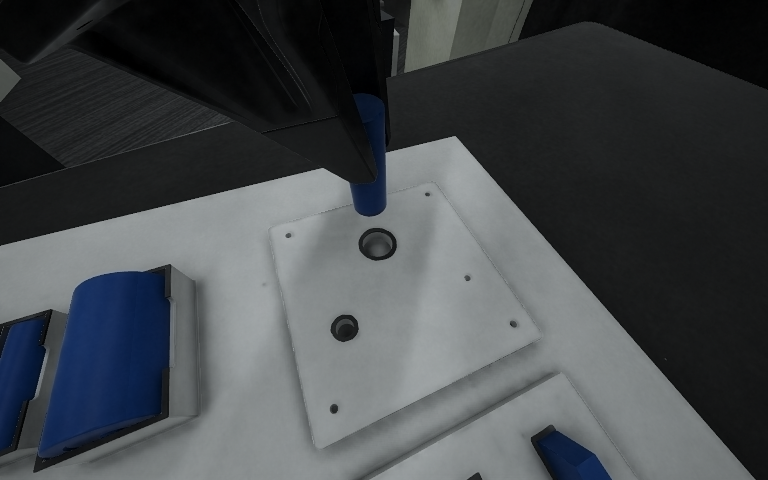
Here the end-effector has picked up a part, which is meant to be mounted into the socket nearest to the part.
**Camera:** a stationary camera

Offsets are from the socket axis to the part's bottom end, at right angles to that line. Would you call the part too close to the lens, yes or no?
No
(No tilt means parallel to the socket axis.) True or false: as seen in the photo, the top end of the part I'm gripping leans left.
True
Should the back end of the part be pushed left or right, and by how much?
Right, 4.1°
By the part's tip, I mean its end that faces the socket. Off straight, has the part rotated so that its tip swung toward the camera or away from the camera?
Away from the camera
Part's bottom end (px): (370, 204)
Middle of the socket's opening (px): (377, 243)
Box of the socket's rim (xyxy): [362, 231, 392, 256]
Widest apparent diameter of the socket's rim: 30 px
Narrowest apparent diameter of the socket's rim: 25 px
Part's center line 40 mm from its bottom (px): (362, 133)
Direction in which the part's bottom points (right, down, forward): [0.03, 0.51, 0.86]
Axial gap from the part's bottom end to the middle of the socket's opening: 28.4 mm
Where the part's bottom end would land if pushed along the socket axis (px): (370, 236)
